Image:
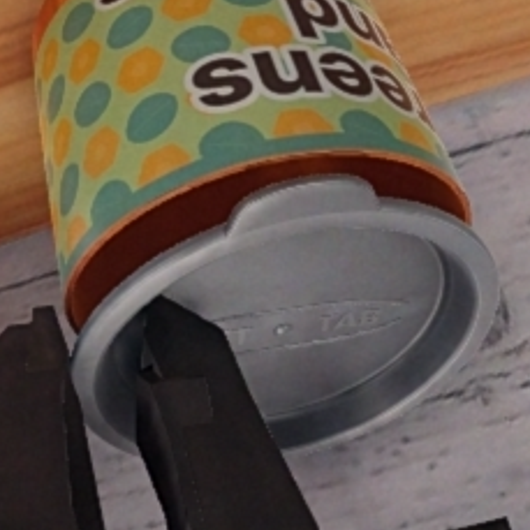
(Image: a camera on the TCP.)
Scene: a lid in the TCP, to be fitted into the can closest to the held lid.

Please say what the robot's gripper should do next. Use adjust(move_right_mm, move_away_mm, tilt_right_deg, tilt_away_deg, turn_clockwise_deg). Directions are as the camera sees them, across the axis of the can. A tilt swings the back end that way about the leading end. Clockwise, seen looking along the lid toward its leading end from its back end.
adjust(0.5, -3.8, -2, 9, 0)
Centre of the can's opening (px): (273, 283)
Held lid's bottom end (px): (281, 327)
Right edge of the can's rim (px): (465, 231)
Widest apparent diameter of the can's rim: 404 px
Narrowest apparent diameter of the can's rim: 187 px
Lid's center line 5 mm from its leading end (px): (290, 354)
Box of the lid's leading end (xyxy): [105, 202, 447, 418]
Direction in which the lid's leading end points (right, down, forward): [-0.14, -0.76, 0.63]
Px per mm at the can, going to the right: 6.6
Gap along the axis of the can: 6 mm
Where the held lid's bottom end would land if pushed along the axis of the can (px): (273, 294)
